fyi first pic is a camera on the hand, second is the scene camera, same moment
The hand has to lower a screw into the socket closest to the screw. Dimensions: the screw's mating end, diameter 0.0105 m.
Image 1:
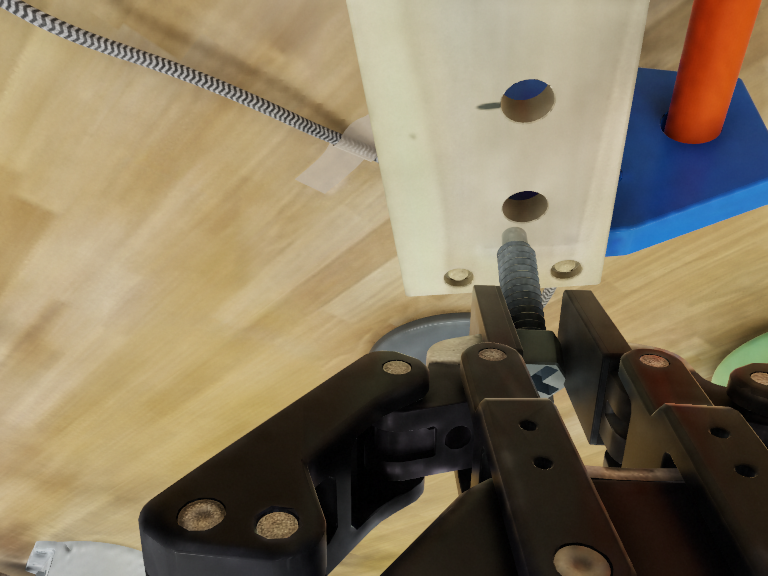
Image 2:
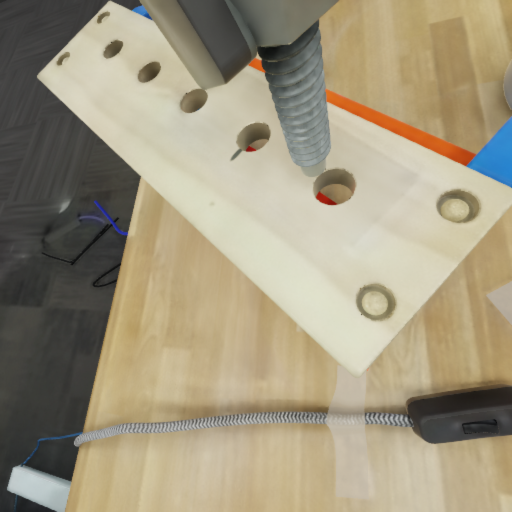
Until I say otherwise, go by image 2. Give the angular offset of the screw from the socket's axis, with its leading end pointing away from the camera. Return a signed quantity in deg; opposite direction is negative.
-2
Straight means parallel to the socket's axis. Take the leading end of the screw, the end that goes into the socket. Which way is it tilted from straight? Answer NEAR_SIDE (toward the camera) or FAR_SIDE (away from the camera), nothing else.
NEAR_SIDE
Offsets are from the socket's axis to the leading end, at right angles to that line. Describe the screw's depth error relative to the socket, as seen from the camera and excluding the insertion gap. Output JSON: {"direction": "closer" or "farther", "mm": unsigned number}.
{"direction": "closer", "mm": 1.1}
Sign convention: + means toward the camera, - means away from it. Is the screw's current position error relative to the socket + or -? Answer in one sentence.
The error is +.
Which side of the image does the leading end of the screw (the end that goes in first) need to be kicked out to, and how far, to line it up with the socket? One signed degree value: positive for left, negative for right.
2°
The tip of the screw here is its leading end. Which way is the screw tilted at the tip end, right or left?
Right
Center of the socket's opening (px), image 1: [525, 207]
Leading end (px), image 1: [513, 234]
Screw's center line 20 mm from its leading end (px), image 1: [519, 285]
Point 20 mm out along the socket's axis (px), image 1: [531, 256]
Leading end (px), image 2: [313, 167]
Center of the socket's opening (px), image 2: [333, 186]
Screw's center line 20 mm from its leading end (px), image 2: [302, 113]
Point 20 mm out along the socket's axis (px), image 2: [333, 147]
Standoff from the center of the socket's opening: 13.9 mm
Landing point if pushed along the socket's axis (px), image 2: [316, 191]
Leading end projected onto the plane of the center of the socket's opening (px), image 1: [509, 201]
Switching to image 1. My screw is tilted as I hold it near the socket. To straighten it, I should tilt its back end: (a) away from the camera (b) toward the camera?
a
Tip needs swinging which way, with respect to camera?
Toward the camera.
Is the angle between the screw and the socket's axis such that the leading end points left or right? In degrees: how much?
0°
